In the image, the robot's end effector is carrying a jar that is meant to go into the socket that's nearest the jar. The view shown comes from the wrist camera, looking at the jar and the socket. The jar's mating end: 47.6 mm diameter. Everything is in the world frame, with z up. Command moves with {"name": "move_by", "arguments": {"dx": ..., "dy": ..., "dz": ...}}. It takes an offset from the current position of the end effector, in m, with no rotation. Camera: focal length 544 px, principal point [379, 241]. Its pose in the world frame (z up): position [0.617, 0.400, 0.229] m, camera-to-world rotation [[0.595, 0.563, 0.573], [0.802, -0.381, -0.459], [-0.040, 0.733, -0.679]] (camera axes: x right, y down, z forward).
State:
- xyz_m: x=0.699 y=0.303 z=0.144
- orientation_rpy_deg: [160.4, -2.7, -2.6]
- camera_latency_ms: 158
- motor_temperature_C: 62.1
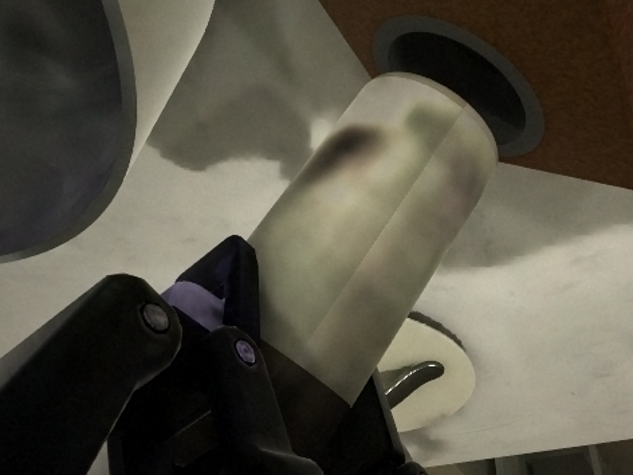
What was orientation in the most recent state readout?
[160.4, -2.7, -2.6]
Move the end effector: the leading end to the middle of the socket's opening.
{"name": "move_by", "arguments": {"dx": 0.000, "dy": 0.009, "dz": -0.011}}
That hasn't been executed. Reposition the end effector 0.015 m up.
{"name": "move_by", "arguments": {"dx": 0.000, "dy": 0.000, "dz": 0.015}}
